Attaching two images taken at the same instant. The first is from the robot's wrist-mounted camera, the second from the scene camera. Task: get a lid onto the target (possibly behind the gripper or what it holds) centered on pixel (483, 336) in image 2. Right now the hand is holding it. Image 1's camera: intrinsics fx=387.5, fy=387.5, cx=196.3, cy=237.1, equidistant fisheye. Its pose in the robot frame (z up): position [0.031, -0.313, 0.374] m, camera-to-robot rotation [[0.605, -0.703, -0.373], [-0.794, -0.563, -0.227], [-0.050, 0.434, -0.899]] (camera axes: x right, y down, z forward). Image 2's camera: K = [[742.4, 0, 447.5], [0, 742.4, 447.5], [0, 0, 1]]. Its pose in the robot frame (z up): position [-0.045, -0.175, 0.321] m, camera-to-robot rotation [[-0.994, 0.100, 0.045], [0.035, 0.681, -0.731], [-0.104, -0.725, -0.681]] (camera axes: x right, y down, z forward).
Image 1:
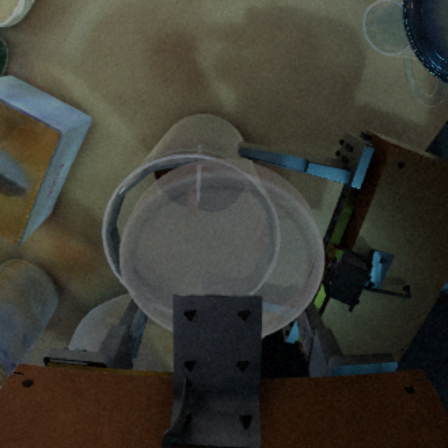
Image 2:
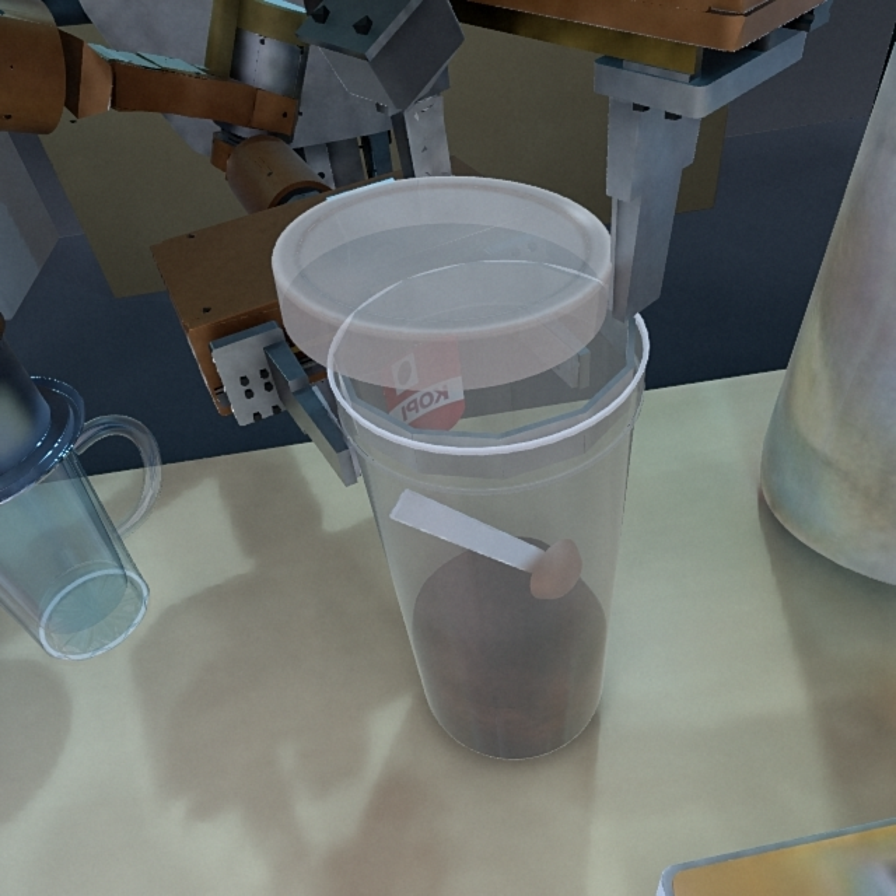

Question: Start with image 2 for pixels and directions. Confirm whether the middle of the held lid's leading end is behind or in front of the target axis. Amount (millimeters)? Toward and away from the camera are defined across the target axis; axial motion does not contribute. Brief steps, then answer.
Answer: Image 2: leading end at x=444, y=293, target at x=483, y=336
Image 1: leading end at x=222, y=251, target at x=190, y=244
Let g be the gap along the axis, d the offset away from image 2's camera, and s the offset to the right in image 2
s ≈ -10.4 mm
In image 2 it looks 14.0 mm out along the axis: 0.82 g + 0.57 d + 0.02 s = 14.0
In image 1 it looks 16.3 mm across the axis (right is positive): 0.87 d - 0.49 s = 16.3
Solving: g = 8.4 mm, d = 12.9 mm
So: behind, 12.9 mm

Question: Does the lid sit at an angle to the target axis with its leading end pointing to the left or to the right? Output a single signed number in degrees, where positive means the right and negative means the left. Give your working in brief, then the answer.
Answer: Leading end at x=444, y=293
10 mm back along its center line: x=443, y=263
If it were straight, that would be at x=440, y=264
The difference has a component of 2.8 px to the right
At about 3.41 px/mm, that's 2.8 / 3.41 = 0.8 mm
Its rear end leans asin(0.8 / 10) = 5° that way, so its leading end points to the left
So: -5

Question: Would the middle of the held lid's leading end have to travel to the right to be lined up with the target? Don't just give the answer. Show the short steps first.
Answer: Leading end at x=444, y=293, target at x=483, y=336
Gap along the axis ≈ 8.3 mm
Pushed straight on, it lands at x=447, y=316
Its miss has a component of 34.3 px to the left
Scale that way ≈ 3.3 px/mm
Offset = 34.3 / 3.3 = 10.4 mm
So: yes

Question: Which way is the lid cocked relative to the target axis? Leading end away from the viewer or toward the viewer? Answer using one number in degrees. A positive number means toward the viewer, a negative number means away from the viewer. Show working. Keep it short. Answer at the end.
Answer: If it were straight, the lid would be seen about 59° from end-on
It's seen about 60° from end-on
Its rear end leans 60 - 59 = 1° away from the viewer, so its leading end points toward the viewer
So: 1
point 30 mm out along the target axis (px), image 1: x=185, y=273
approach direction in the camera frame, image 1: [0.05, -0.43, 0.90]
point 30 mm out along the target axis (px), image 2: x=475, y=244
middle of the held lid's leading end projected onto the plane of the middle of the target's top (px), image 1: x=222, y=243
